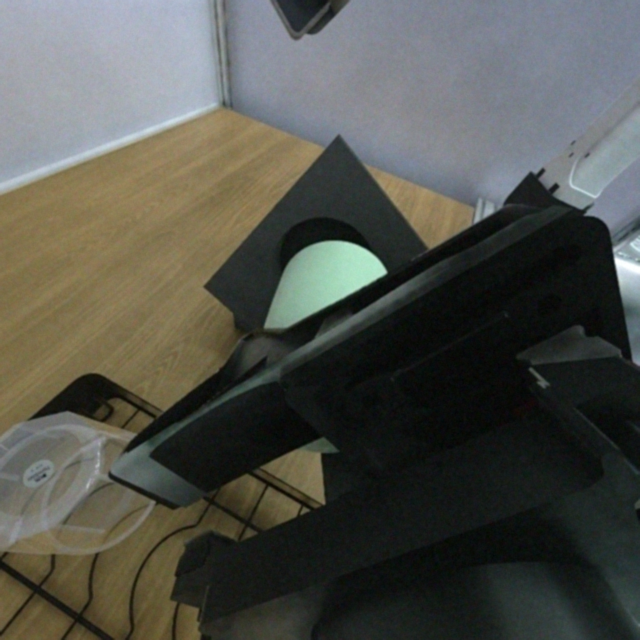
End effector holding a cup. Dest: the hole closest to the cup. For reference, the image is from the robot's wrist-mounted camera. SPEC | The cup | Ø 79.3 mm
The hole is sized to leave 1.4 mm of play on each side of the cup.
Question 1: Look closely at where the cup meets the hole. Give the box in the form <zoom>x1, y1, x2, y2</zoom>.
<zoom>210, 140, 420, 350</zoom>
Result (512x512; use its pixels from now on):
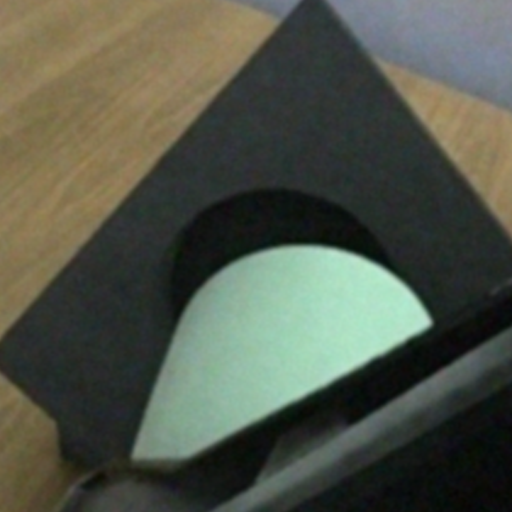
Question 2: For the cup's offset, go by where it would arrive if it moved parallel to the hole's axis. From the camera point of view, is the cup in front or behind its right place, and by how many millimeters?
Behind, 5.5 mm
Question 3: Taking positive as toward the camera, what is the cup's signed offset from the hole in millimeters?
-5.5 mm
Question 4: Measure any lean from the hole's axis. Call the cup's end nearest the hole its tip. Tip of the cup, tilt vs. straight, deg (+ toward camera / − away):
10°
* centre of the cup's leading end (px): (303, 373)
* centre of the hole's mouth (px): (272, 322)
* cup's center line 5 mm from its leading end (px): (301, 382)
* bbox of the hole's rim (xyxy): [148, 188, 401, 436]
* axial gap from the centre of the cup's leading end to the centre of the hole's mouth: 21.5 mm
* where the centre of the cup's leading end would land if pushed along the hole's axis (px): (307, 348)
